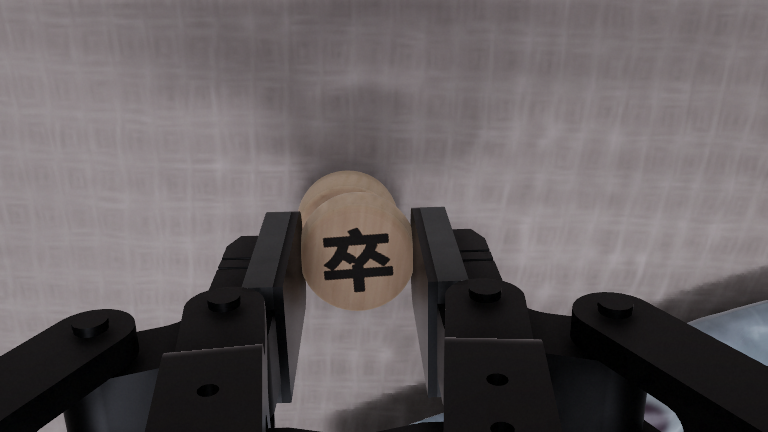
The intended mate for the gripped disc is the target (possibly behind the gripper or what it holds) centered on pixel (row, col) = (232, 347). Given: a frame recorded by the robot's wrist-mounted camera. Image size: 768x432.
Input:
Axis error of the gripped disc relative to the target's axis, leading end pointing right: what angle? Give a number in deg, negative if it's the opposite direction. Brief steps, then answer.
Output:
Leading end at x=357, y=242
10 mm back along its center line: x=357, y=259
If it were straight, that would be at x=357, y=267
The difference has a component of 0.2 px right
At about 4.93 px/mm, that's 0.2 / 4.93 = 0.0 mm
Its back end leans asin(0.0 / 10) = 0° that way
So: 0
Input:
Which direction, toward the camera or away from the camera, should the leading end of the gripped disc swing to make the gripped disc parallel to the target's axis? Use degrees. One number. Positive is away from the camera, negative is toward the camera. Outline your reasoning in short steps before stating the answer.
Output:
Leading end at x=357, y=242
10 mm back along its center line: x=357, y=259
If it were straight, that would be at x=357, y=267
The difference has a component of 7.5 px toward the camera
At about 4.2 px/mm, that's 7.5 / 4.2 = 1.8 mm
Its back end leans asin(1.8 / 10) = 10° that way, so its leading end points away from the camera
So: -10
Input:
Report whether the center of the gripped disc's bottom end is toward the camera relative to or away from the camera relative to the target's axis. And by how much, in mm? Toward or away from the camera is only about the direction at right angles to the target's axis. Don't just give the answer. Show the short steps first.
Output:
Leading end at x=357, y=242, target at x=347, y=232
Gap along the axis ≈ 16.0 mm
Pushed straight on, it lands at x=358, y=207
Its miss has a component of 24.7 px toward the camera
Scale that way ≈ 3.74 px/mm
Offset = 24.7 / 3.74 = 6.6 mm
So: 6.6 mm toward
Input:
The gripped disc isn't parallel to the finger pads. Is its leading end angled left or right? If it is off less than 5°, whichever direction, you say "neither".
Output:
neither
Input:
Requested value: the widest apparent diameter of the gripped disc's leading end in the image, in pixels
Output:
109
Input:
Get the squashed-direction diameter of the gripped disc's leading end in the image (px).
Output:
102
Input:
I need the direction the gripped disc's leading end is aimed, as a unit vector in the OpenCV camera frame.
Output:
[-0.03, -0.31, 0.95]
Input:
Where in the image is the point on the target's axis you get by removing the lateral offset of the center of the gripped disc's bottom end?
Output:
x=345, y=268
